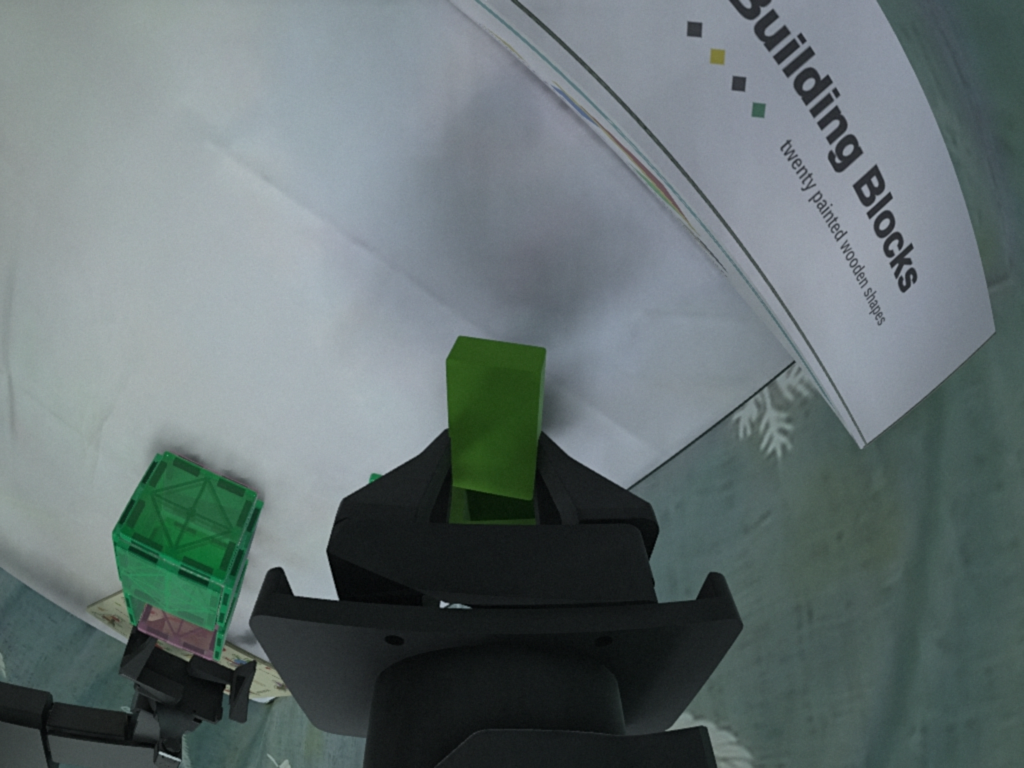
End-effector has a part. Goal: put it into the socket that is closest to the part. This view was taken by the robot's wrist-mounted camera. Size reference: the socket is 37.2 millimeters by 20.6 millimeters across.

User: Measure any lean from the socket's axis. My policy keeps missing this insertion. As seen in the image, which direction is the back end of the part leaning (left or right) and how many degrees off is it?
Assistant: Right, 6 degrees
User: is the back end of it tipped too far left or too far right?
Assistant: right
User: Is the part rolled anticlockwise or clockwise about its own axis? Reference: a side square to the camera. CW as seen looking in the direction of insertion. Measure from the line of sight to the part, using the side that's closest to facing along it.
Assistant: clockwise
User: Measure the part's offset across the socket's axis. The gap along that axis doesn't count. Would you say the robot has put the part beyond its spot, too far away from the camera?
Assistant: No
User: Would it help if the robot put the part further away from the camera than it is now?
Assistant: Yes
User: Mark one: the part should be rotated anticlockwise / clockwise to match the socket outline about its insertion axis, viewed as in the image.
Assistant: anticlockwise
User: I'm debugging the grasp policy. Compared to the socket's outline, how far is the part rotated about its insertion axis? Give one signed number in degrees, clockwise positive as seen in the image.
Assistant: 11°
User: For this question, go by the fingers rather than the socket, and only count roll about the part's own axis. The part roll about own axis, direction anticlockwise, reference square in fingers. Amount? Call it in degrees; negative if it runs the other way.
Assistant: -12
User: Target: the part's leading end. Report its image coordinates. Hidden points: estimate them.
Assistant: (495, 479)
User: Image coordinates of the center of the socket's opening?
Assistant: (507, 501)
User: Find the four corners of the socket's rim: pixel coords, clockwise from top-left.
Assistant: (464, 484), (548, 481), (552, 517), (462, 521)
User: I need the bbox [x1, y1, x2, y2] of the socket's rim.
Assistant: [462, 481, 552, 521]
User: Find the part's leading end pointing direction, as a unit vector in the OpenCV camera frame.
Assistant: [-0.07, 0.79, 0.61]
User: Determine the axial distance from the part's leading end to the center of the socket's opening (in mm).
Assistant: 24.1
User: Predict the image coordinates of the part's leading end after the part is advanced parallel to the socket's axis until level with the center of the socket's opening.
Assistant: (498, 518)
